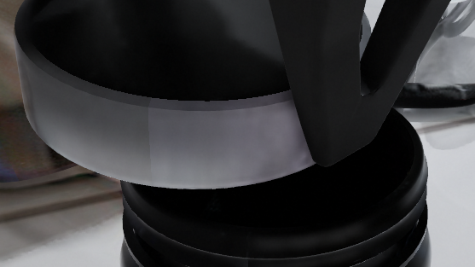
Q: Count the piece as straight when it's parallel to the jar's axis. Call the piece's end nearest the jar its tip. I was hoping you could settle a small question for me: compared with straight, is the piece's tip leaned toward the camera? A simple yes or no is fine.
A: No
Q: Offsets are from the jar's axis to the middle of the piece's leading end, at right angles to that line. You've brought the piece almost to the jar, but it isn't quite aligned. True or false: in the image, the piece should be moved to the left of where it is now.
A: False
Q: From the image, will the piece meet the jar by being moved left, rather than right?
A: No
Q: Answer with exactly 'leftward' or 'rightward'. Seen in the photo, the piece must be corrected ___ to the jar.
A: rightward
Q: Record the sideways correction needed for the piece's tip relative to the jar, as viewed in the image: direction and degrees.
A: Right, 3°
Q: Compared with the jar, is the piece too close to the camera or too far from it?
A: Too far
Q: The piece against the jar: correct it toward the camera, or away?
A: toward the camera
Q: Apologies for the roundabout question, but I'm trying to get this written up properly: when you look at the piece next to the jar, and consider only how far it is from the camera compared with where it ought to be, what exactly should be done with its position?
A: Move it closer to the camera
